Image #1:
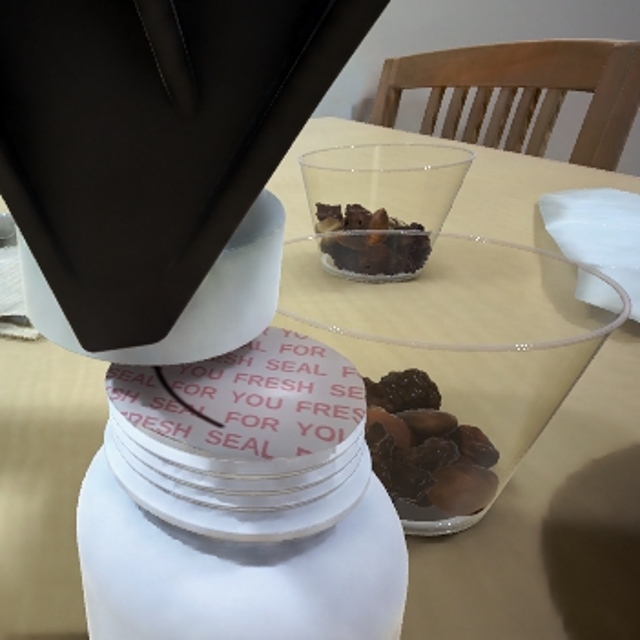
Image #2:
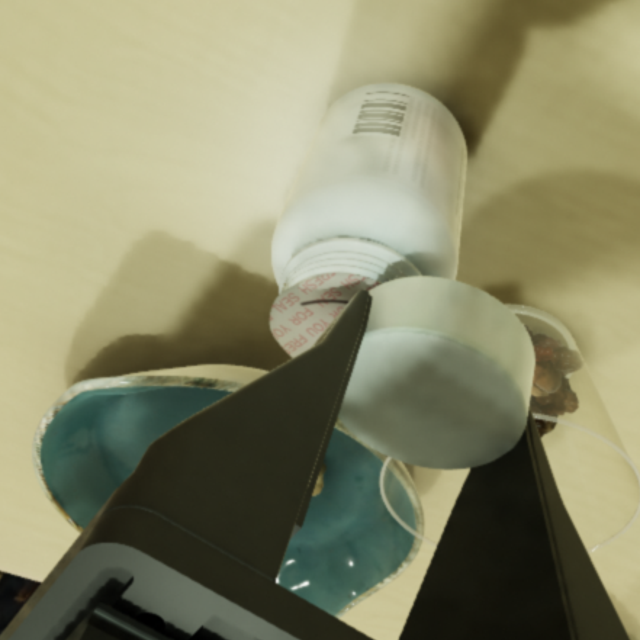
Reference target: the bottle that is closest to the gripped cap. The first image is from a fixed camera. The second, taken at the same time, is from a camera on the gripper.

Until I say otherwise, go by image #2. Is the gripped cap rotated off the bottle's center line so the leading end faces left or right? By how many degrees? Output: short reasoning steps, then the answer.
Leading end at x=438, y=351
10 mm back along its center line: x=429, y=382
If it were straight, that would be at x=434, y=383
The difference has a component of 5.5 px left
At about 4.54 px/mm, that's 5.5 / 4.54 = 1.2 mm
Its tail end leans asin(1.2 / 10) = 7° that way, so its leading end points right
=> Right, 7°
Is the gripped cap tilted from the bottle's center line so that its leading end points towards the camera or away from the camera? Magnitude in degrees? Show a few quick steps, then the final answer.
Leading end at x=438, y=351
10 mm back along its center line: x=429, y=382
If it were straight, that would be at x=434, y=383
The difference has a component of 0.1 px towards the camera
At about 3.03 px/mm, that's 0.1 / 3.03 = 0.0 mm
Its tail end leans asin(0.0 / 10) = 0° that way
=> 0°
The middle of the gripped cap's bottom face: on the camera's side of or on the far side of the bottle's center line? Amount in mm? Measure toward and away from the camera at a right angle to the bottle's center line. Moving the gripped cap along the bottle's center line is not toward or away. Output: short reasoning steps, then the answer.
Image #2: leading end at x=438, y=351, bottle at x=346, y=334
Image #1: leading end at x=146, y=293, bottle at x=231, y=372
Let g be the gap along the axis, d the offset away from image #2's camera, and s the offset to the right in image #2
s ≈ 22.0 mm
In image #2 it looks -1.3 mm out along the axis: 0.72 g + 0.69 d - 0.06 s = -1.3
In image #1 it looks -14.9 mm across the axis (right is positive): 0.89 d - 0.46 s = -14.9
Solving: g = 5.2 mm, d = -5.4 mm
=> Camera's side, 5.4 mm
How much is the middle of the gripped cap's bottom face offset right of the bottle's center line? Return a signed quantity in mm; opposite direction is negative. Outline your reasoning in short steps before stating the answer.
Leading end at x=438, y=351, bottle at x=346, y=334
Gap along the axis ≈ 5.3 mm
Pushed straight on, it lands at x=439, y=334
Its miss has a component of 92.0 px right
Scale that way ≈ 4.18 px/mm
Offset = 92.0 / 4.18 = 22.0 mm
=> 22.0
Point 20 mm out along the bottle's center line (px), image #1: x=232, y=244
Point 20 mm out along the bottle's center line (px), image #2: x=330, y=398
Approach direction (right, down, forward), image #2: [0.12, -0.65, 0.75]
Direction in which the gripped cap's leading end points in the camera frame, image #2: [0.24, -0.62, 0.75]
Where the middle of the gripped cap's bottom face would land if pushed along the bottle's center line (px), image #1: x=147, y=319
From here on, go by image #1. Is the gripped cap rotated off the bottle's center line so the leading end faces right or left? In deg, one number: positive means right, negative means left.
-2
